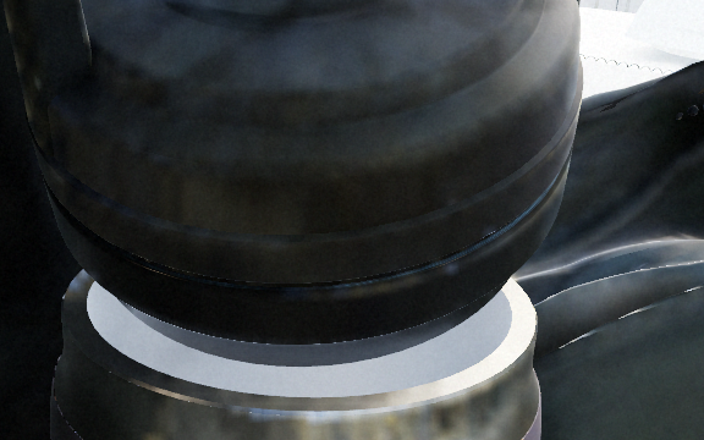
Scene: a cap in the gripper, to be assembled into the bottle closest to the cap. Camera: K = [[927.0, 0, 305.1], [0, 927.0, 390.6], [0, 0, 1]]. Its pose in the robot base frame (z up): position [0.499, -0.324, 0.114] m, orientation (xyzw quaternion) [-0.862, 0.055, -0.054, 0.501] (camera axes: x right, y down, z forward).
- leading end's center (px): x=308, y=204
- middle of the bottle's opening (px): x=300, y=294
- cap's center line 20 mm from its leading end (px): x=302, y=93
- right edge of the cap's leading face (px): x=528, y=200
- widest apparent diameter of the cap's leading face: 439 px
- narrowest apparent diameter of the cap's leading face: 280 px
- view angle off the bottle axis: 66 deg
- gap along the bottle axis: 15 mm
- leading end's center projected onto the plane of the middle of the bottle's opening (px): x=305, y=293
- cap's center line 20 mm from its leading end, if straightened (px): x=314, y=74

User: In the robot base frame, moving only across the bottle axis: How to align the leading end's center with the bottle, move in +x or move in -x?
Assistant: -x

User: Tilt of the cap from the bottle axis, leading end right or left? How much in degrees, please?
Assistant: 4 deg right

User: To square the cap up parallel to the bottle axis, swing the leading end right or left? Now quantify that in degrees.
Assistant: 4 deg left

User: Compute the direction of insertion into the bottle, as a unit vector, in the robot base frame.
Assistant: [0.00, 0.00, -1.00]

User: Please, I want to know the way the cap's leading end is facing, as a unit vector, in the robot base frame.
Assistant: [0.13, 0.33, -0.93]

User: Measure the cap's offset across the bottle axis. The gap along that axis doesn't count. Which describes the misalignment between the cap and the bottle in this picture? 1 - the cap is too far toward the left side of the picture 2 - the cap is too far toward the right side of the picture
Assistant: 2

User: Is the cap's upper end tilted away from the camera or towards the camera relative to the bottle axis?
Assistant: towards

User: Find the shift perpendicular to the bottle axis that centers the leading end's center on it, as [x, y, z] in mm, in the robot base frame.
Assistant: [-0.8, 0.0, 0.0]
